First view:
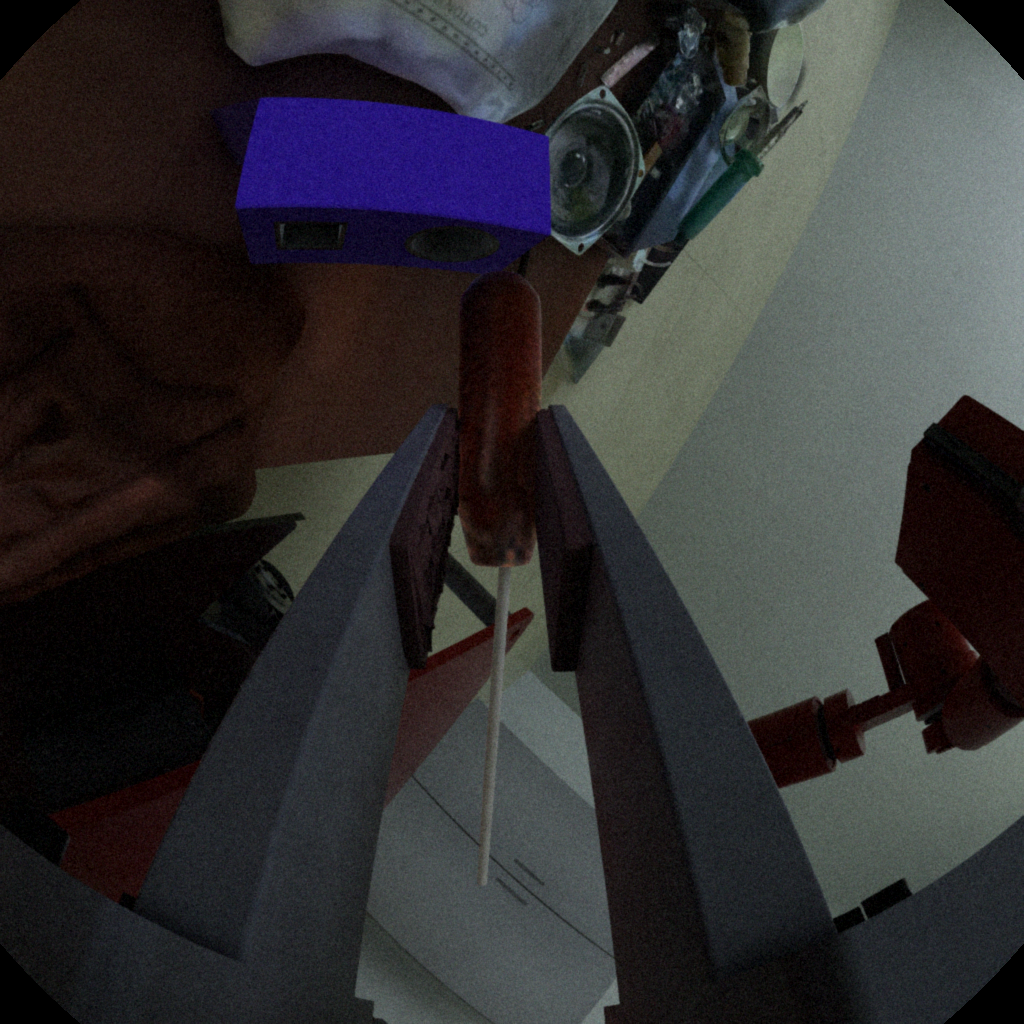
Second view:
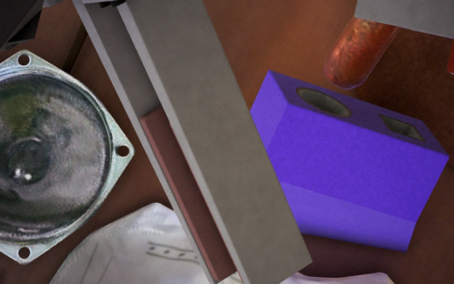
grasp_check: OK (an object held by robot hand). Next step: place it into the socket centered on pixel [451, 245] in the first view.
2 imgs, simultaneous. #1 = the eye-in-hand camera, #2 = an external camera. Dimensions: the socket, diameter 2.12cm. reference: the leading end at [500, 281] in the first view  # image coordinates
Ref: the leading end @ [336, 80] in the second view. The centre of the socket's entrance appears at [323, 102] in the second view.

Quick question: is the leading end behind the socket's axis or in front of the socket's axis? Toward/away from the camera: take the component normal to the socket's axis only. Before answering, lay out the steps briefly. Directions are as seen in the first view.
The first view: leading end at [500, 281], socket at [451, 245]
The second view: leading end at [336, 80], socket at [323, 102]
Let g be the gap along the axis, d the offset away from the first view's camera, and s the offset to the right in the first view
s ≈ 12.1 mm
In the first view it looks 8.3 mm out along the axis: 0.92 g + 0.39 d - 0.02 s = 8.3
In the second view it looks 1.1 mm across the axis (right is positive): -0.68 d - 0.73 s = 1.1
Solving: g = 15.5 mm, d = -14.6 mm
=> in front

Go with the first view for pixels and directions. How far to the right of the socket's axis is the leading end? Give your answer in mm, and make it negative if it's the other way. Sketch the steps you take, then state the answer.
Leading end at [500, 281], socket at [451, 245]
Gap along the axis ≈ 15.6 mm
Pushed straight in, it lands at [501, 222]
Its miss has a component of 48.5 px to the right
Scale that way ≈ 4.01 px/mm
Offset = 48.5 / 4.01 = 12.1 mm
=> 12.1

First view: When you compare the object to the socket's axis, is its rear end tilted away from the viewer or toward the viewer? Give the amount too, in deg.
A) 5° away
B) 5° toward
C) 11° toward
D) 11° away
C

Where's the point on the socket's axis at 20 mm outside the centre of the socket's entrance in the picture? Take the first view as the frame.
[450, 315]

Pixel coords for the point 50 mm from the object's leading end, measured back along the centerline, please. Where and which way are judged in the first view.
[496, 499]

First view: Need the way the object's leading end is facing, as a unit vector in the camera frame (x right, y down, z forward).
[0.01, -1.00, 0.03]

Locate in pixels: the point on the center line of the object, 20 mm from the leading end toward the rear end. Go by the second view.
[364, 41]

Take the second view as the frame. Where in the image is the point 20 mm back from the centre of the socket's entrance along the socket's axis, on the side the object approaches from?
[343, 59]

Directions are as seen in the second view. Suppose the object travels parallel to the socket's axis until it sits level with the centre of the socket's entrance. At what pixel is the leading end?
[320, 115]

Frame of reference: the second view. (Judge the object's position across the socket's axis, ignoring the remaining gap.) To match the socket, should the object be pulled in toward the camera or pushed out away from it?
Pushed out

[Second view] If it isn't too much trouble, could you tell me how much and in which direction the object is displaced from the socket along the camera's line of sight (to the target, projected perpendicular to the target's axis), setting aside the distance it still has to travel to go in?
19.0 mm toward the camera

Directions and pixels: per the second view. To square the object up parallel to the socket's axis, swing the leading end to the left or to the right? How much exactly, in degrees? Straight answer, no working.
right, 9°

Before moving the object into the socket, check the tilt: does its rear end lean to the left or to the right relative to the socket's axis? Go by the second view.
right

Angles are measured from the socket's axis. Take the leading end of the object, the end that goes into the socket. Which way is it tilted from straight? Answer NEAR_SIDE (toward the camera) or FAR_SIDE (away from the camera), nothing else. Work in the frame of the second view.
FAR_SIDE
